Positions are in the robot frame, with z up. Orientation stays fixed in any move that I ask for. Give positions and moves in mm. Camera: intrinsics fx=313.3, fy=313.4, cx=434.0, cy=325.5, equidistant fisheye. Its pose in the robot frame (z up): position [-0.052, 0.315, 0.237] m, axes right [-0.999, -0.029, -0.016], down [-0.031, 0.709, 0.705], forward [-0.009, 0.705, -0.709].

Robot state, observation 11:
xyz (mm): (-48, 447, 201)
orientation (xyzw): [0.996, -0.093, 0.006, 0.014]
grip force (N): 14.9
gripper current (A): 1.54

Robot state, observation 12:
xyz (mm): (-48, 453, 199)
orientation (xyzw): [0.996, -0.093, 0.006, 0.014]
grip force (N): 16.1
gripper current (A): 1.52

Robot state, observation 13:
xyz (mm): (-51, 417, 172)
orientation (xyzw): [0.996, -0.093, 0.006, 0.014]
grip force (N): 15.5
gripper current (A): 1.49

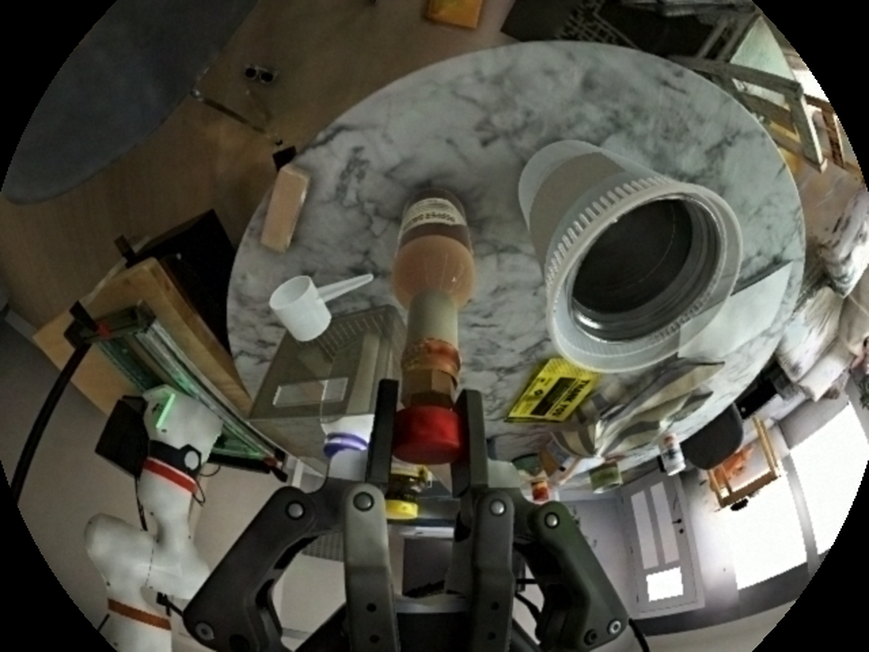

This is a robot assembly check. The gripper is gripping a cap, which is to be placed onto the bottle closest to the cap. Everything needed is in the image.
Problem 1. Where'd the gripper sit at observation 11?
(-48, 447, 201)
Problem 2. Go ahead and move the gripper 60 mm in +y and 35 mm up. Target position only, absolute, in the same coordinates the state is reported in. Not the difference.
(-51, 477, 207)
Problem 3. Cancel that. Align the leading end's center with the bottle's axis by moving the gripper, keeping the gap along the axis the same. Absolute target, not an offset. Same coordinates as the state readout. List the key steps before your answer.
Now at (-51, 417, 172)
Move by (0, 3, 0)
x: -51 + 0 = -51
y: 417 + 3 = 420
z: 172 + 0 = 172
=> (-51, 420, 172)
